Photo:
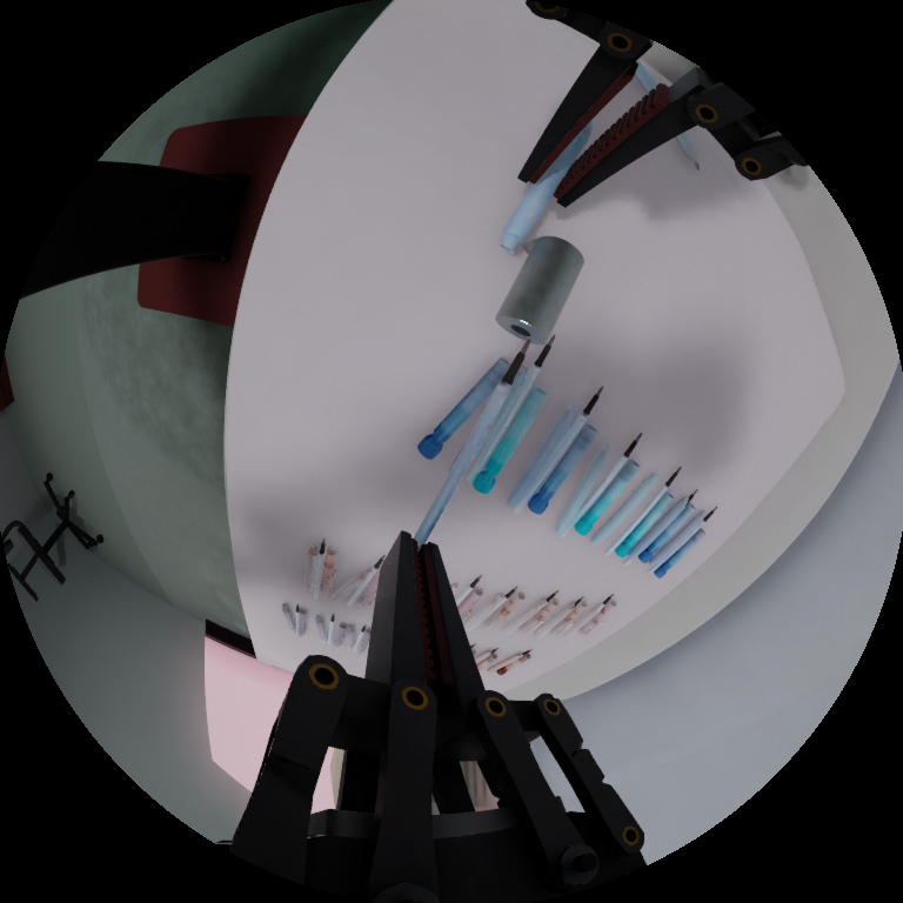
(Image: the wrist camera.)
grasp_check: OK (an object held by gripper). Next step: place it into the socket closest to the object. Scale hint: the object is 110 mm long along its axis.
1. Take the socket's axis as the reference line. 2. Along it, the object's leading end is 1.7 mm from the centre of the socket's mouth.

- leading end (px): (529, 339)
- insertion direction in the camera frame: [0.45, -0.88, -0.15]
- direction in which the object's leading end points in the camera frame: [0.47, -0.87, -0.13]
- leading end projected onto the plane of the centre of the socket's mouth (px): (531, 335)
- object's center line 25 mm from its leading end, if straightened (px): (502, 393)
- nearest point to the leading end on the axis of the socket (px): (518, 334)
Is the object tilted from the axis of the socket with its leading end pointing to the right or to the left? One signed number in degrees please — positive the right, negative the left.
1.4
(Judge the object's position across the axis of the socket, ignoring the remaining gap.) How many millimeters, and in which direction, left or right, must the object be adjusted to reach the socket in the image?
4.9 mm, left
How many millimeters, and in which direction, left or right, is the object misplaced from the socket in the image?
4.9 mm, right
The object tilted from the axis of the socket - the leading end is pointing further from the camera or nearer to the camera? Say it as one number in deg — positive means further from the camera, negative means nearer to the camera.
1.1
